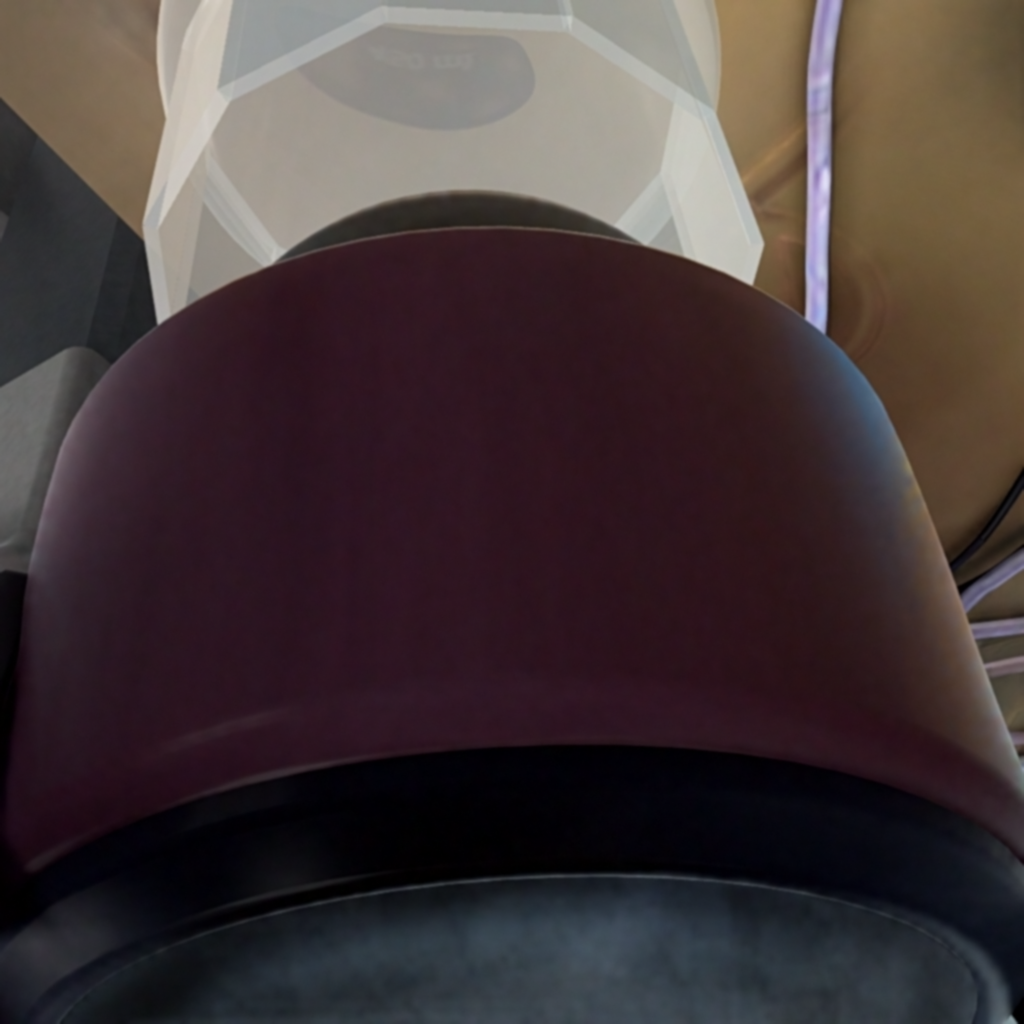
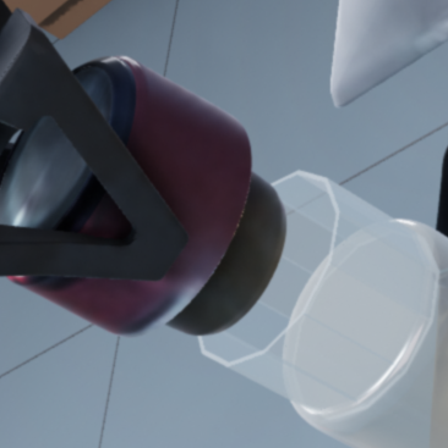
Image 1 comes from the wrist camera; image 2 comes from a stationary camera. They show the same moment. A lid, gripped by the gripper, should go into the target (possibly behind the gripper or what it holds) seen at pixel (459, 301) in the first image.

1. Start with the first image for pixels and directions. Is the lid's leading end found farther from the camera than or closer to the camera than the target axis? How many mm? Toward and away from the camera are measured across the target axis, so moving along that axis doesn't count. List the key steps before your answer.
The first image: leading end at (469, 383), target at (459, 301)
The second image: leading end at (235, 263), target at (264, 266)
Let g be the gap along the axis, d the offset away from the first image's camera, and s the offset to the right in the first image
s ≈ 0.4 mm
In the first image it looks 8.1 mm out along the axis: 0.61 g + 0.79 d = 8.1
In the second image it looks 7.4 mm out along the axis: 0.86 g - 0.1 d - 0.5 s = 7.4
Solving: g = 9.2 mm, d = 3.1 mm
=> Farther, 3.1 mm
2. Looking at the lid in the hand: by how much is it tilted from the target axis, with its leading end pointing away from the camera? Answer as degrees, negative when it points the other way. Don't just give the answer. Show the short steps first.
If it were straight, the lid would be seen about 41° from end-on
It's seen about 42° from end-on
Its back end leans 42 - 41 = 1° farther from the camera, so its leading end points closer to the camera
=> -1
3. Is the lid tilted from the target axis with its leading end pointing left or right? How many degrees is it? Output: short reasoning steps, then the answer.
Leading end at (469, 383)
50 mm back along its center line: (500, 855)
If it were straight, that would be at (506, 852)
The difference has a component of 6.2 px left
At about 14.15 px/mm, that's 6.2 / 14.15 = 0.4 mm
Its back end leans asin(0.4 / 50) = 0° that way
=> 0°
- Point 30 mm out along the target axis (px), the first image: (475, 518)
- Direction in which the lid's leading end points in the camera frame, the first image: [-0.07, -0.74, 0.67]
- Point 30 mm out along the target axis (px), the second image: (182, 220)
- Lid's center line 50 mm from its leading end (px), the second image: (93, 185)
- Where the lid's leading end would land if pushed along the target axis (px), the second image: (260, 276)
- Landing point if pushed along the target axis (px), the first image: (464, 325)
